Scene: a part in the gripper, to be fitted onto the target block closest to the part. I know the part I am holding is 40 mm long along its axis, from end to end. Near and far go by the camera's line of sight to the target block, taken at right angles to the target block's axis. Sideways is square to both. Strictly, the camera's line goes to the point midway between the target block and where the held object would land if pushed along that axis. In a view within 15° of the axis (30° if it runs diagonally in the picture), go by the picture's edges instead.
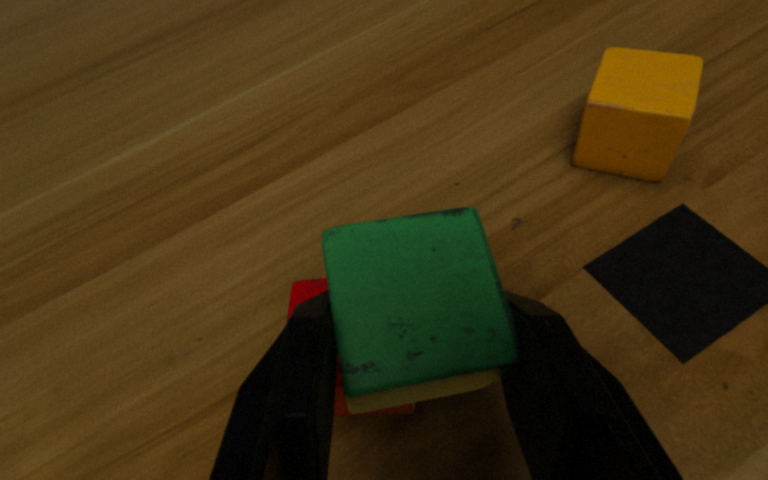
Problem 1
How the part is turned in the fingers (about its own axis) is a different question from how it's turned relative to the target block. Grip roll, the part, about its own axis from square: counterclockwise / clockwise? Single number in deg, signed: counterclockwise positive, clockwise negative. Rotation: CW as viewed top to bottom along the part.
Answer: 10
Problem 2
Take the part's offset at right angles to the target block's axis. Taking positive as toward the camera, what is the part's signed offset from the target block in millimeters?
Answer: +16.5 mm
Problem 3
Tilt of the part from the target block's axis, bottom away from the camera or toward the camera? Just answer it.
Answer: Away
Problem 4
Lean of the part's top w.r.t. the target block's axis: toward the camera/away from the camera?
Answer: Toward
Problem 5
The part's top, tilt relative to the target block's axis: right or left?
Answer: Right
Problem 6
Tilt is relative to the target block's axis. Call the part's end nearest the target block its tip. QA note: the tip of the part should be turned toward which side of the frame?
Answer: Right
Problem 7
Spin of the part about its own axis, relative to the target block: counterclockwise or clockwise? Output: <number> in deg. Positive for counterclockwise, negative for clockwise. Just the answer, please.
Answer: 10
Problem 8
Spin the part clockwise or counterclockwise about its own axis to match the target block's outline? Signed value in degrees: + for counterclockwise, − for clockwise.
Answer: -10
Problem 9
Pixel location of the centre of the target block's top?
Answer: [340, 326]
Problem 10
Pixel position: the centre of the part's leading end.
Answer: [404, 334]
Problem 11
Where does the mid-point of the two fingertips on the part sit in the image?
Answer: [413, 295]
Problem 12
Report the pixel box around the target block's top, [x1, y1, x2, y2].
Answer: [276, 269, 401, 389]
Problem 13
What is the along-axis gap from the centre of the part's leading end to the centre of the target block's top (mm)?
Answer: 7.7
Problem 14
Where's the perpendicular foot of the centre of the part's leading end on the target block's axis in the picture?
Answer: [334, 316]
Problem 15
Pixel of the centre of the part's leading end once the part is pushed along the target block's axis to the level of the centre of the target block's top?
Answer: [407, 343]
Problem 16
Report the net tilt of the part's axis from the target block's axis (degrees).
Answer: 14
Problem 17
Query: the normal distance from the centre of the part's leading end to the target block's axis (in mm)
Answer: 23.7
